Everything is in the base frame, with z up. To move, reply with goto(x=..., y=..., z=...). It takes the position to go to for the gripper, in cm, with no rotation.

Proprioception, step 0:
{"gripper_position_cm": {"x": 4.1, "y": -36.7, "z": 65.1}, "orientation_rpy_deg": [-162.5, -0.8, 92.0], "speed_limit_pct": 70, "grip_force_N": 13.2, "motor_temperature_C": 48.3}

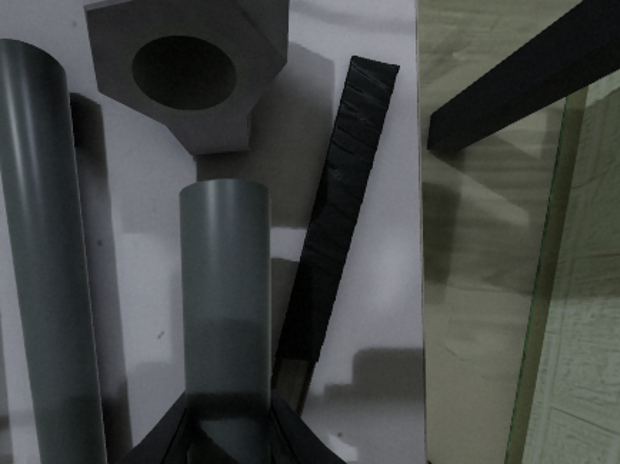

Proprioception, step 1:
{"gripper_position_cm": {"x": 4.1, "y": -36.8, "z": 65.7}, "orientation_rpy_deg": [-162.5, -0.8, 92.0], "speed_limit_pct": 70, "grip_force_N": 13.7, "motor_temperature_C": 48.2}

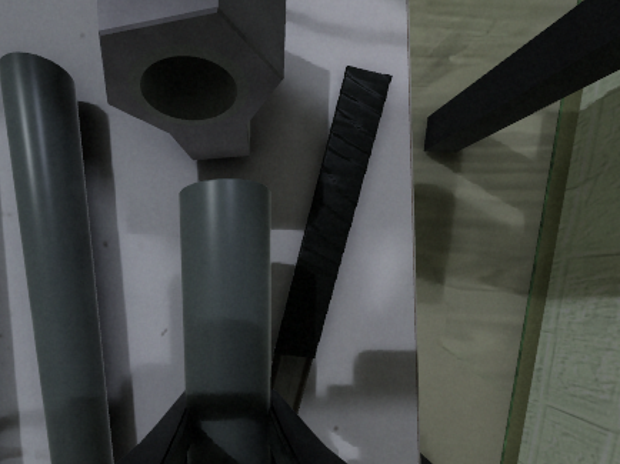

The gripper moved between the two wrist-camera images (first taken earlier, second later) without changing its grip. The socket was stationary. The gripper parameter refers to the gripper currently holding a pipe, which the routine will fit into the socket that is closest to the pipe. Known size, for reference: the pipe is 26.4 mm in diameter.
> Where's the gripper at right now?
{"x": 4.1, "y": -36.8, "z": 65.7}
